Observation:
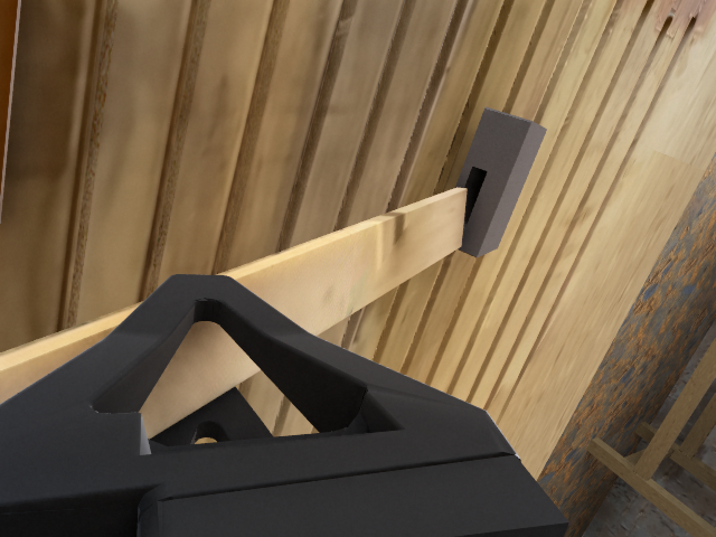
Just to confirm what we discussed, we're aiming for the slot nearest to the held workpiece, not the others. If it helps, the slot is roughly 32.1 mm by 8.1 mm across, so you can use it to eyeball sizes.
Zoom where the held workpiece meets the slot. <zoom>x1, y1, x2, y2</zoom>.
<zoom>330, 130, 510, 310</zoom>
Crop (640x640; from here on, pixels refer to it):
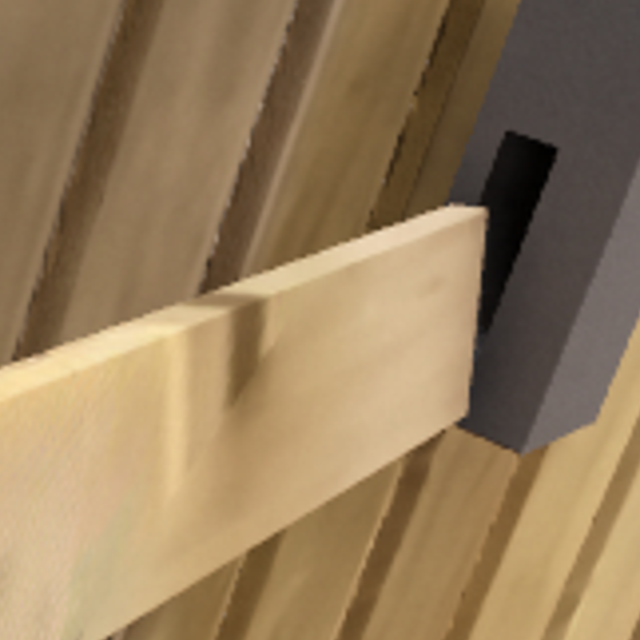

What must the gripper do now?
Swing the held workpiece's tail end 7° toward the top of the picture and 6° to the near side, pivoting on its leading end. Twist it 14° clockwise, as seen from its tail end. Move the held workpiece 8.4 mm toward the top of the picture and 4.5 mm to the near side. Then slide it straight in.
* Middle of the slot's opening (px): (491, 247)
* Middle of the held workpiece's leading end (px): (459, 311)
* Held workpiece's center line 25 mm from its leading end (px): (385, 347)
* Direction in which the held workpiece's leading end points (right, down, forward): [0.55, -0.27, 0.79]
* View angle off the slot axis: 17°
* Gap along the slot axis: 3.9 mm
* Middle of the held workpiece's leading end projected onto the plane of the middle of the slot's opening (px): (467, 309)
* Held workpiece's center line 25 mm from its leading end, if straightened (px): (399, 322)
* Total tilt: 9°
